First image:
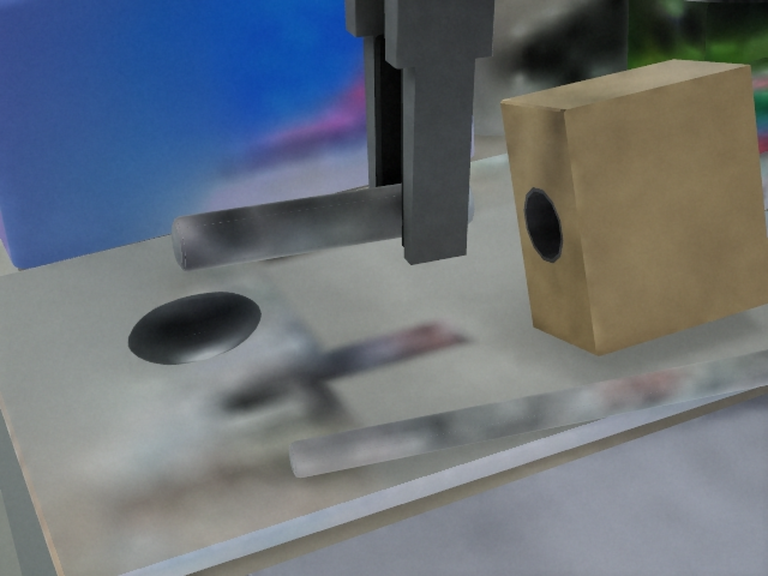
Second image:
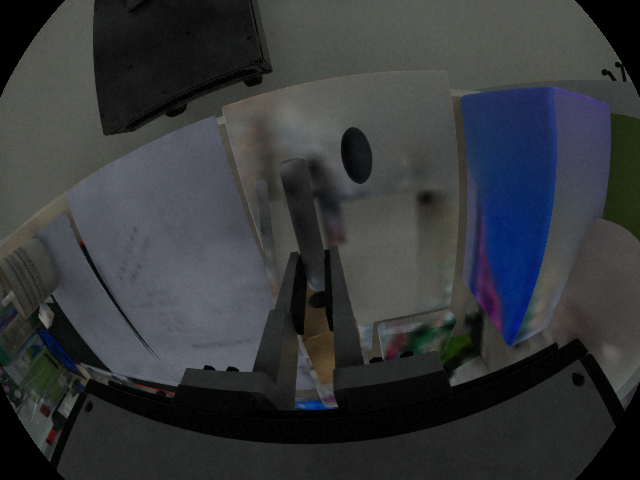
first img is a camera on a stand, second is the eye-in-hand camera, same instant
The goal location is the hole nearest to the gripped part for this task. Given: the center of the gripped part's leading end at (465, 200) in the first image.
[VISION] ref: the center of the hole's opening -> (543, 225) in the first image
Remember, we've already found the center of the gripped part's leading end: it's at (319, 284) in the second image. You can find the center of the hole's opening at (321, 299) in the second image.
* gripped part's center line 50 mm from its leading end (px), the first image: (255, 233)
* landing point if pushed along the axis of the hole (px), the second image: (326, 309)

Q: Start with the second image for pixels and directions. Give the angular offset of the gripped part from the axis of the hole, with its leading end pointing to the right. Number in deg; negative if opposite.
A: -1
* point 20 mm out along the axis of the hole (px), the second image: (314, 273)

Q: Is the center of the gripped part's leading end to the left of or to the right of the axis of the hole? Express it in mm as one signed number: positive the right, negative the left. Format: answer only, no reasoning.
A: +1.3

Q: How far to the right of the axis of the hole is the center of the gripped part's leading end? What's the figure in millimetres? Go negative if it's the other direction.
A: +1.3
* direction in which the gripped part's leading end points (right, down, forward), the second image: [0.18, 0.85, 0.50]
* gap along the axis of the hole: 18.2 mm
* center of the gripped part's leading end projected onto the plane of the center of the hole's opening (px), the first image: (535, 182)
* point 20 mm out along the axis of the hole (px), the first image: (467, 246)

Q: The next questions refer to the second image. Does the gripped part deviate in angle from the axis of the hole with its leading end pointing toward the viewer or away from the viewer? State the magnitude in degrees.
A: away, 5°

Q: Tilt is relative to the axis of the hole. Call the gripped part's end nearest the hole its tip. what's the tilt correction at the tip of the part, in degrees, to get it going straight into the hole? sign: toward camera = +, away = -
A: +5°
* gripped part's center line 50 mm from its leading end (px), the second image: (299, 199)

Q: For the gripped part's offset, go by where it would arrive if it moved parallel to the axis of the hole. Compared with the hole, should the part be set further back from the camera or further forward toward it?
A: Further back

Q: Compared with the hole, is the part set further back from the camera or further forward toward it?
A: Further forward
